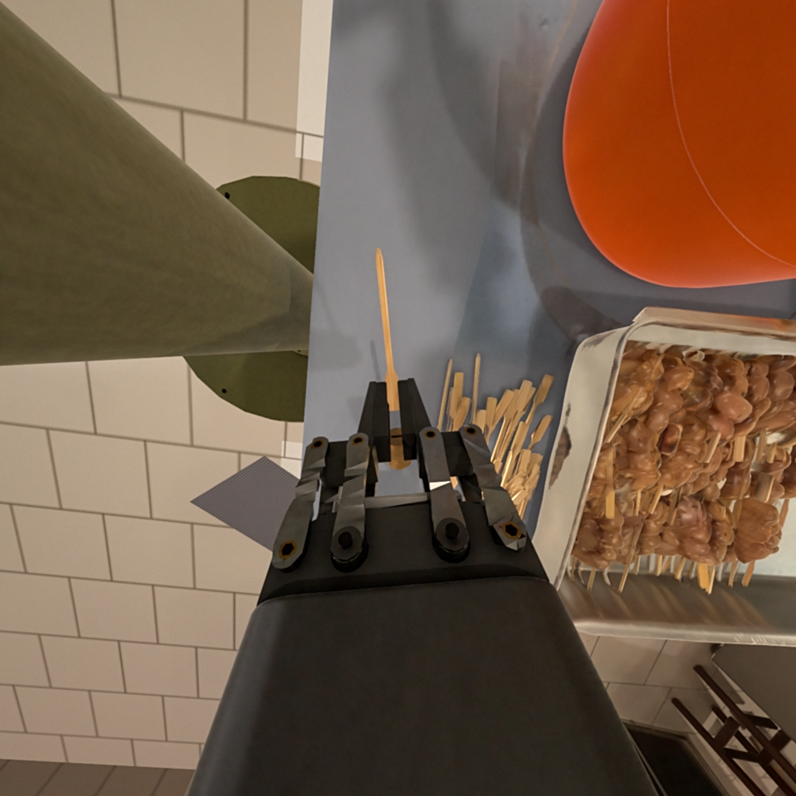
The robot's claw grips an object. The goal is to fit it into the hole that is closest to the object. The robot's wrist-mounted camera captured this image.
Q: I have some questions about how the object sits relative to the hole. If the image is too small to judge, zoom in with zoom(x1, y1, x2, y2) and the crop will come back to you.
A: zoom(340, 360, 450, 470)
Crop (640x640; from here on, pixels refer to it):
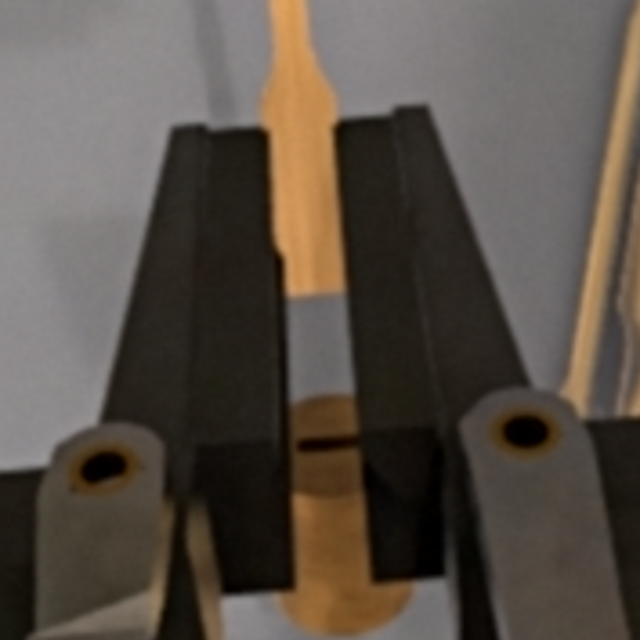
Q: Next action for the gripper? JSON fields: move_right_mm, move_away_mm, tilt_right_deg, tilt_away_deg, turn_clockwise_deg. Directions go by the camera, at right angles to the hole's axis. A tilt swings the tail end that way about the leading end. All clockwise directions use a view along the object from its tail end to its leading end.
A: {"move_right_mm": -0.1, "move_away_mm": 1.9, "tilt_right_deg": 0, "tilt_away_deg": 0, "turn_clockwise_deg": -1}
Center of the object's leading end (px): (317, 288)
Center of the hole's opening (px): (331, 443)
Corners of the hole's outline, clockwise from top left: (296, 439), (365, 433), (366, 448), (296, 454)
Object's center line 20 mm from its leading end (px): (303, 157)
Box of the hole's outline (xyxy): [296, 433, 366, 454]
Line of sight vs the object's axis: 54 degrees
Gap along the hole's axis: 0.029 m
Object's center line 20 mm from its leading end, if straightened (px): (304, 158)
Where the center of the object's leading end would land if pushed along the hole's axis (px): (332, 452)
